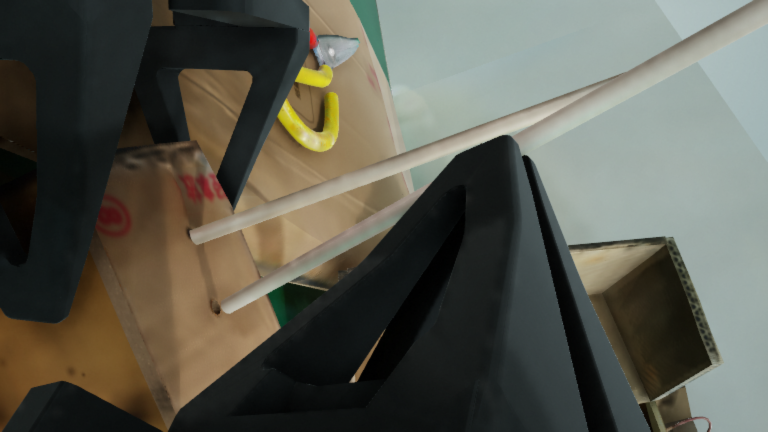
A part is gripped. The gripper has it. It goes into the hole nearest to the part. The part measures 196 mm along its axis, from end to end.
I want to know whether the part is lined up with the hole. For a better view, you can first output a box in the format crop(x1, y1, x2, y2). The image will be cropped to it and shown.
crop(170, 200, 350, 380)
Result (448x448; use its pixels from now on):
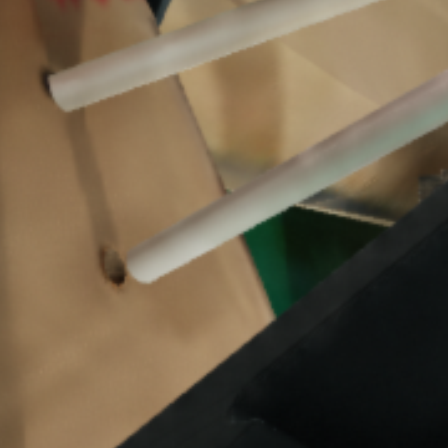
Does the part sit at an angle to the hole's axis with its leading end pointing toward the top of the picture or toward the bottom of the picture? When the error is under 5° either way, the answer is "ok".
Down
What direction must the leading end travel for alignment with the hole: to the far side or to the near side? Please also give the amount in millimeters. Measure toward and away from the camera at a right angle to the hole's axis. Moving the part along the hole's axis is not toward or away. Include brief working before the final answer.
Leading end at (139, 265), hole at (114, 267)
Gap along the axis ≈ 4.3 mm
Pushed straight in, it lands at (108, 276)
Its miss has a component of 8.5 px to the near side
Scale that way ≈ 4.46 px/mm
Offset = 8.5 / 4.46 = 1.9 mm
Answer: 1.9 mm to the far side
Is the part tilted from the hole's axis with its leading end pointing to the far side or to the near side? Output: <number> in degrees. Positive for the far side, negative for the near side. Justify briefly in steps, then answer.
If it were straight, the part would be seen about 60° from end-on
It's seen about 40° from end-on
Its tail end leans 60 - 40 = 20° to the near side, so its leading end points to the far side
Answer: +20
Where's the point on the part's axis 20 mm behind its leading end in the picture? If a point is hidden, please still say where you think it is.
(243, 208)
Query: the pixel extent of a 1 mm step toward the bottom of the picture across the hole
8.2
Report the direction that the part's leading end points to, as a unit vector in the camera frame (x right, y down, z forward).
[-0.72, 0.40, 0.56]
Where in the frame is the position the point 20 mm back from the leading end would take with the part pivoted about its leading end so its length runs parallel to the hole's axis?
(285, 216)
